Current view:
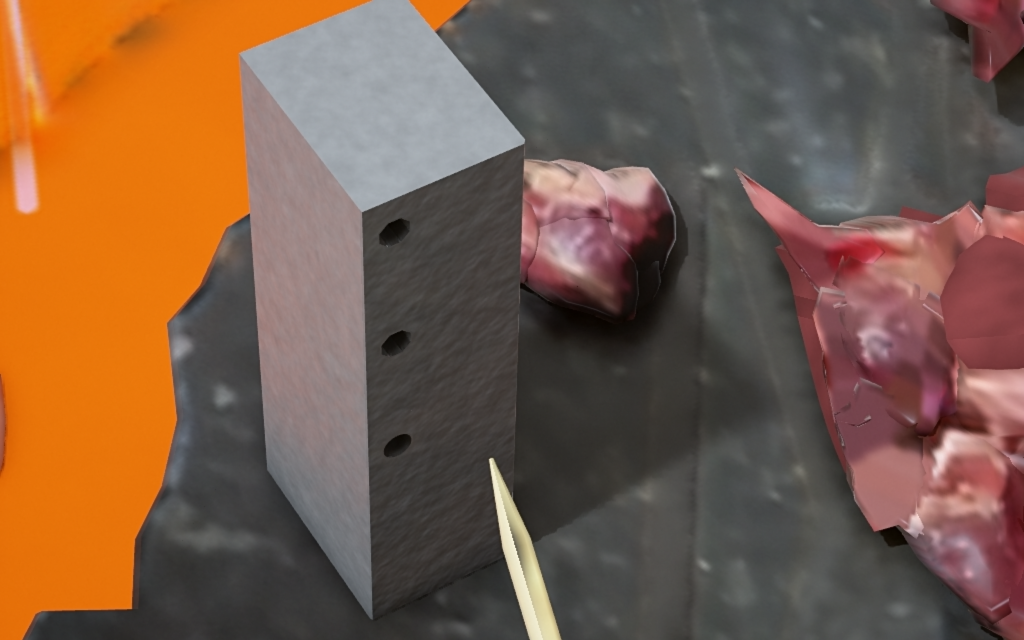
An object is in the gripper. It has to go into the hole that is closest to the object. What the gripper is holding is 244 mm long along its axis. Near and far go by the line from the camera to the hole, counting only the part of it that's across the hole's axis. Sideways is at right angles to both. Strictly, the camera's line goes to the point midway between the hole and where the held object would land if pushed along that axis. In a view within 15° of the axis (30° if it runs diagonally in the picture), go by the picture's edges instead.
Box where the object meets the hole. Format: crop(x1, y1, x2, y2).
crop(280, 250, 670, 640)
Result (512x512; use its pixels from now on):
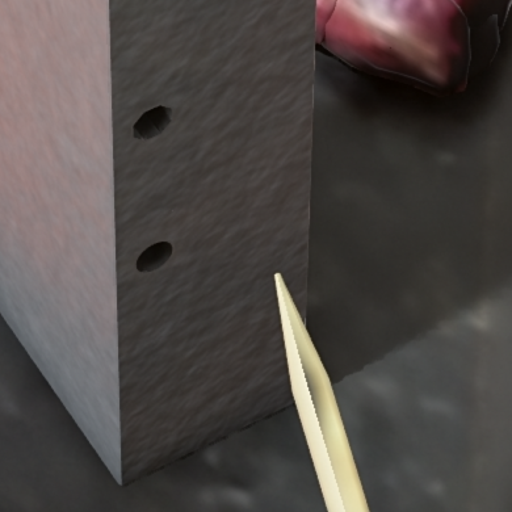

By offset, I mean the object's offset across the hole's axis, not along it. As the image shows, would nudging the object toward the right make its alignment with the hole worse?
Yes

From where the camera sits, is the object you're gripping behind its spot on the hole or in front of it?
Behind

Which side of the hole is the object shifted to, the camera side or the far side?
The far side, 2.6 mm.

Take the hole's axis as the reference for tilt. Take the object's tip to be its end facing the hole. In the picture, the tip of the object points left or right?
right

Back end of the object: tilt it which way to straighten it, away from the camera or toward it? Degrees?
Toward the camera, 7°

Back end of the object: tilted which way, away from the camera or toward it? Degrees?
Away from the camera, 7°

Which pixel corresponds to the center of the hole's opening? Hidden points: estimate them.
(152, 123)

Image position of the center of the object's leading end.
(277, 274)

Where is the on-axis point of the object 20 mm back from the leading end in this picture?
(319, 413)

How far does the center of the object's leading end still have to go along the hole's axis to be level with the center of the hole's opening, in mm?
28.9 mm

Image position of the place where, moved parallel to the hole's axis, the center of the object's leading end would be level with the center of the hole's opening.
(165, 126)

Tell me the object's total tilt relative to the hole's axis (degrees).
20
